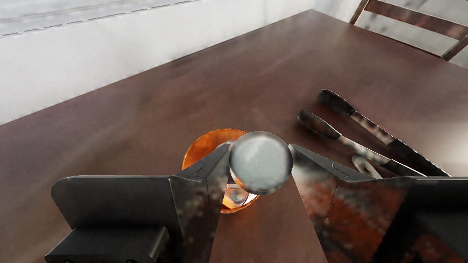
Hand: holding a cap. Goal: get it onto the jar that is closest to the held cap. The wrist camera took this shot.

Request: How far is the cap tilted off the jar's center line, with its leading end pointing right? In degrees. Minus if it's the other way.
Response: 4
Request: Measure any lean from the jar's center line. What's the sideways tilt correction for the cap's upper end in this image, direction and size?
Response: Right, 4°
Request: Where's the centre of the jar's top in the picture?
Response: (234, 160)
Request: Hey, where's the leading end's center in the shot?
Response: (259, 164)
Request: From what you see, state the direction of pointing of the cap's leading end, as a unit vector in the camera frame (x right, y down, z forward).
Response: [-0.02, 0.55, 0.84]
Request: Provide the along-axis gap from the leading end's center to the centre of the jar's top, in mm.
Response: 4.2
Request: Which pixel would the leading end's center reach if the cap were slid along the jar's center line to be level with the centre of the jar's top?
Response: (258, 166)
